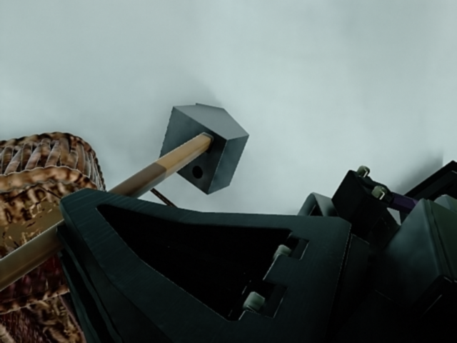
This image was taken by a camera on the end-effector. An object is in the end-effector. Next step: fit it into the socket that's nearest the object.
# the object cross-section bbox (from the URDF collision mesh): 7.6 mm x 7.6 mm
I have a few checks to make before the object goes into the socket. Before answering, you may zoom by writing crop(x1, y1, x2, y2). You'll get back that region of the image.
crop(140, 100, 240, 200)
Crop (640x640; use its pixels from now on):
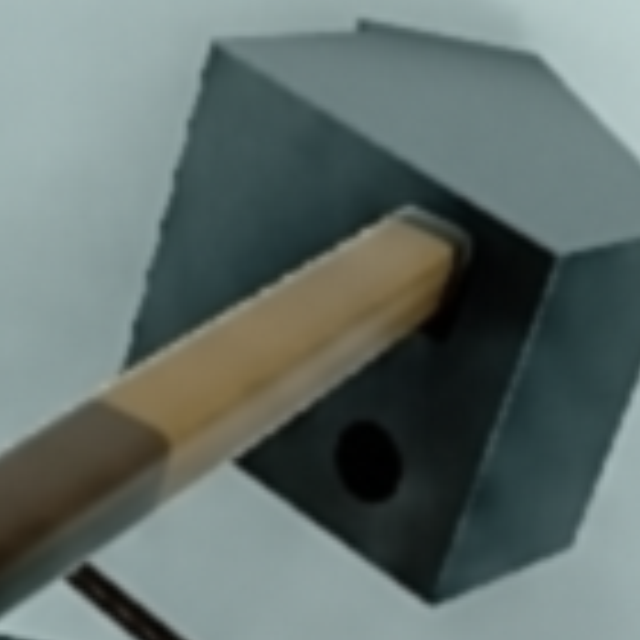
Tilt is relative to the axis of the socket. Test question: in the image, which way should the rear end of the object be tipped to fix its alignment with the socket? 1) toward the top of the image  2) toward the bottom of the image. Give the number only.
1
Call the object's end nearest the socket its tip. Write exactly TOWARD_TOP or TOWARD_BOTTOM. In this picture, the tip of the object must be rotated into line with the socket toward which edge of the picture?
TOWARD_BOTTOM
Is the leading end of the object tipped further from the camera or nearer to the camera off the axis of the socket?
further
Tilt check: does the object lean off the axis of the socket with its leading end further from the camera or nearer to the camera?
further
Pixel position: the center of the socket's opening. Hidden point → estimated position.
(427, 289)
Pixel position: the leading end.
(430, 252)
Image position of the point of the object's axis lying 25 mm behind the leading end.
(313, 329)
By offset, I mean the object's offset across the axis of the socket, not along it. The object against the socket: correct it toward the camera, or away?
away
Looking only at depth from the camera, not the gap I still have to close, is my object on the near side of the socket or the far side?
It's on the near side.
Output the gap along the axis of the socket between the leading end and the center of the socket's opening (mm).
1.4 mm
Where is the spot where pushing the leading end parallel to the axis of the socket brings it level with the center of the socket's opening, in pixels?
(440, 250)
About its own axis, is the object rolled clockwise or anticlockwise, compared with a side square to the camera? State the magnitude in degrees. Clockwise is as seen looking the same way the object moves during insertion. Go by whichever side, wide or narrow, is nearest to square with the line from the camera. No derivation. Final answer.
anticlockwise, 34.3°
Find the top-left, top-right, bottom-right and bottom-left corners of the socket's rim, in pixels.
(407, 229), (473, 271), (446, 348), (382, 306)
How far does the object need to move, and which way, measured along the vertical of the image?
3.2 mm toward the bottom
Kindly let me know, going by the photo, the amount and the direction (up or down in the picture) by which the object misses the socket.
Up, 3.2 mm
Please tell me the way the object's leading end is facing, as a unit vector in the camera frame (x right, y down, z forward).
[0.32, -0.34, 0.89]
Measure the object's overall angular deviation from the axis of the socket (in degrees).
16.2°
